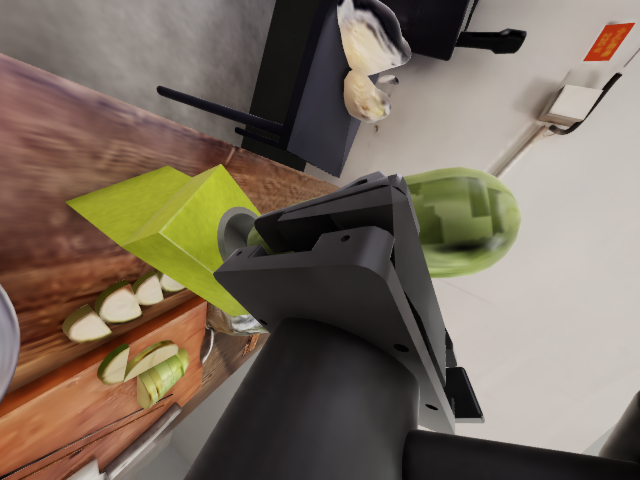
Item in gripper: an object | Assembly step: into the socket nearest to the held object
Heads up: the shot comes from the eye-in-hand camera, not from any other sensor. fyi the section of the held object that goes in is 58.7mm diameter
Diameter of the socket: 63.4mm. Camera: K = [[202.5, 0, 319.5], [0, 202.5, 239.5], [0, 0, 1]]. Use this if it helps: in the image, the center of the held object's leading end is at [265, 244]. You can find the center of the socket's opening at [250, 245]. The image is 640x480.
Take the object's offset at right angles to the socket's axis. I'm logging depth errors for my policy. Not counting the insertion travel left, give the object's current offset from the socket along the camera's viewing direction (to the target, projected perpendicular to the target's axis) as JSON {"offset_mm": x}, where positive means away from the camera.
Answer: {"offset_mm": 12}
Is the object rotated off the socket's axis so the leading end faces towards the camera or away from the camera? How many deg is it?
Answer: away, 17°
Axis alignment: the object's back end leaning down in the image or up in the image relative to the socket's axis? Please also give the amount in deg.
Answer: down, 5°
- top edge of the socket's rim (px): [240, 213]
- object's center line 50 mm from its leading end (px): [303, 240]
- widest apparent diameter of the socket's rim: 67 px
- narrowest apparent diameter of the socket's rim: 43 px
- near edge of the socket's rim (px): [225, 251]
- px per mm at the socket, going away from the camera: 0.7
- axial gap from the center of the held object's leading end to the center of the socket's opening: 8 mm
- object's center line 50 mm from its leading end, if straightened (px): [310, 232]
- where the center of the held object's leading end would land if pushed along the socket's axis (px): [258, 246]
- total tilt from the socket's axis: 18°
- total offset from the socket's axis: 13 mm
